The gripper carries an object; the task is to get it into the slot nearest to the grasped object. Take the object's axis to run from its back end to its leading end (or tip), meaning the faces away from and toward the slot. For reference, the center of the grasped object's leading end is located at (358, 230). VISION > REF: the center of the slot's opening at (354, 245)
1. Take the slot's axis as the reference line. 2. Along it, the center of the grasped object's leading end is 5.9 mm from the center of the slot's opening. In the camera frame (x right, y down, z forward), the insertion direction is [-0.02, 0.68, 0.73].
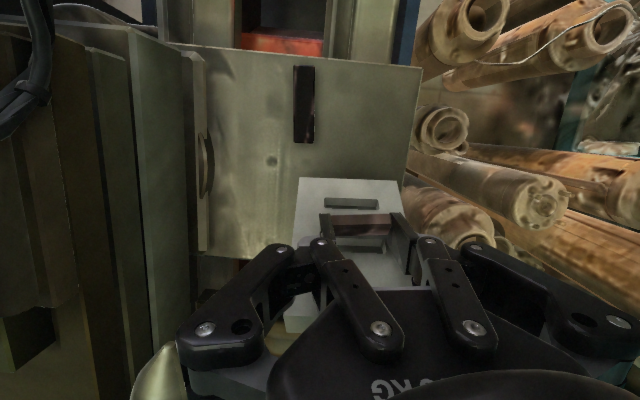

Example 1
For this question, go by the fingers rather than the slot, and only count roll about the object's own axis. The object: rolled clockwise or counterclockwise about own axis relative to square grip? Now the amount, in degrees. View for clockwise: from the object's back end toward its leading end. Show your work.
Across its leading end, its midline runs from (328, 231) to (387, 229)
Square in the fingers, that would run from (328, 230) to (387, 229)
So it's rolled about 1° counterclockwise
Answer: 1° counterclockwise
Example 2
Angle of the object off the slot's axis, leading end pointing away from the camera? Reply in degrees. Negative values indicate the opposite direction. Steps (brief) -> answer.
If it were straight, the object would be seen about 38° from end-on
It's seen about 28° from end-on
Its back end leans 38 - 28 = 10° closer to the camera, so its leading end points farther from the camera
Answer: 10
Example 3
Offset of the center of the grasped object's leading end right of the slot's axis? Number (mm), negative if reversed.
0.5
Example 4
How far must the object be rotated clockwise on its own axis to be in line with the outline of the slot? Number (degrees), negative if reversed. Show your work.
Across its leading end, its midline runs from (328, 231) to (387, 229)
Matched to the slot, that would run from (328, 229) to (387, 231)
So it's rolled about 4° counterclockwise
Answer: 4
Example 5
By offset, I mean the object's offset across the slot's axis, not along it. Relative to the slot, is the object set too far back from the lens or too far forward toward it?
Too far back from the lens, 8.2 mm.
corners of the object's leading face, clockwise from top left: (328, 224), (386, 223), (388, 235), (329, 237)
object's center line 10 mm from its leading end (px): (360, 222)
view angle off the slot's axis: 34°
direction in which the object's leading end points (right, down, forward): [-0.01, 0.54, 0.84]
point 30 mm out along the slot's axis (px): (360, 215)
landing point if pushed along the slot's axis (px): (357, 235)
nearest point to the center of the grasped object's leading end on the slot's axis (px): (355, 240)
